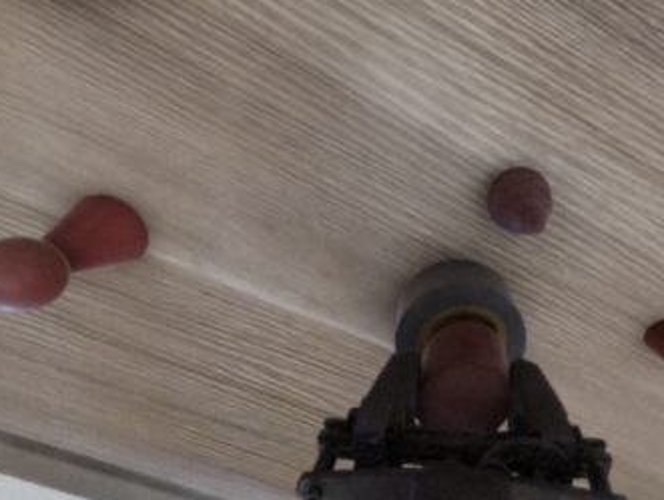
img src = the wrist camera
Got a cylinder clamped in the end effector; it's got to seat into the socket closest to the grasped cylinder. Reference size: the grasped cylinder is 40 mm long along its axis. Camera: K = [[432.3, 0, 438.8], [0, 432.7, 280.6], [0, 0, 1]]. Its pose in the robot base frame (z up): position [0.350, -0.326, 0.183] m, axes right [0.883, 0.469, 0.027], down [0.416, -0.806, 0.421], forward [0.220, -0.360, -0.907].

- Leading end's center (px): (463, 357)
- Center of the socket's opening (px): (460, 344)
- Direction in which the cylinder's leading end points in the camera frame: [0.05, -0.31, 0.95]
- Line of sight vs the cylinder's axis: 28°
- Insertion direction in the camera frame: [-0.03, -0.42, 0.91]
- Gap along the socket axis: 18.2 mm
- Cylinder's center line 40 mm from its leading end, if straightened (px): (471, 414)
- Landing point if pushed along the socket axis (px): (461, 337)
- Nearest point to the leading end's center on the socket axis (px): (463, 364)
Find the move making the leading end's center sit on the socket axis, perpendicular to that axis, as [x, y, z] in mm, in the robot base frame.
[2.1, -4.1, 0.0]
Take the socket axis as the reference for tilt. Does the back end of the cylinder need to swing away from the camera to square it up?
Yes
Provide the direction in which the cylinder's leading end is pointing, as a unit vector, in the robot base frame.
[0.13, -0.07, -0.99]
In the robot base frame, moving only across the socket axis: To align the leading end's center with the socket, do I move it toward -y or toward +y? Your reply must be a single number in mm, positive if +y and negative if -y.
-4.1
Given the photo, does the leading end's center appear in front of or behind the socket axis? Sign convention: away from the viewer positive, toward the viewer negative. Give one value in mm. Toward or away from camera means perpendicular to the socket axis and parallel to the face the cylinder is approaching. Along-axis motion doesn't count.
-4.5
